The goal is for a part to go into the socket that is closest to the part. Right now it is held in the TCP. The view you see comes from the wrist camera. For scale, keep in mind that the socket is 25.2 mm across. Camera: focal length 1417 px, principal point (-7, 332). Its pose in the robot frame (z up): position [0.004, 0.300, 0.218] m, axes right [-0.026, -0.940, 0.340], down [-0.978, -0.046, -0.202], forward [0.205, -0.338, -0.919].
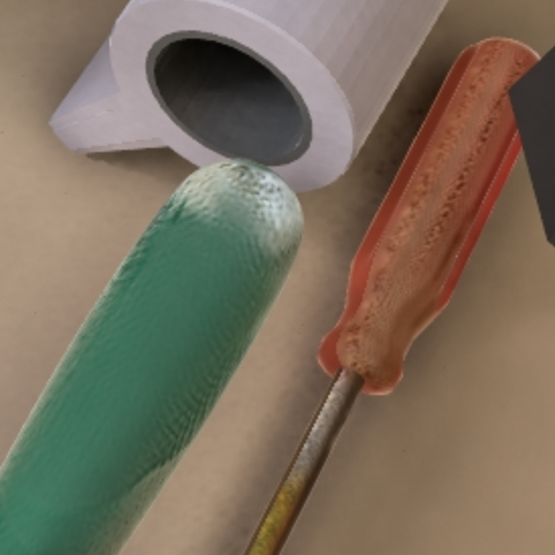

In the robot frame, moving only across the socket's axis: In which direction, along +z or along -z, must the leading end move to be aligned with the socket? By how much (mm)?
2.7 mm -z
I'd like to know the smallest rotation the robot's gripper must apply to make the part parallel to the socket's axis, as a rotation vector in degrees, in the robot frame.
[2, 3, -1]
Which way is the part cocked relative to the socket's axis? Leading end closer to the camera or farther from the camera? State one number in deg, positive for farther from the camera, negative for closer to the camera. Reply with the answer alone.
-4
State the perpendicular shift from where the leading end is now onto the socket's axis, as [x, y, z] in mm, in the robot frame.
[6.1, 8.6, -2.7]
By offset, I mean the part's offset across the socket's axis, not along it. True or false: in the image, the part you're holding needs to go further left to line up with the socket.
True
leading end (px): (265, 176)
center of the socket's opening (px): (227, 101)
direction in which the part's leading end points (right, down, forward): [0.53, -0.80, 0.30]
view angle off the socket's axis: 56 degrees
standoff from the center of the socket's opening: 7.7 mm
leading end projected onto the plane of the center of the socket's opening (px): (289, 139)
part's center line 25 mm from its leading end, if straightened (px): (185, 306)
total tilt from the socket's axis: 4 degrees
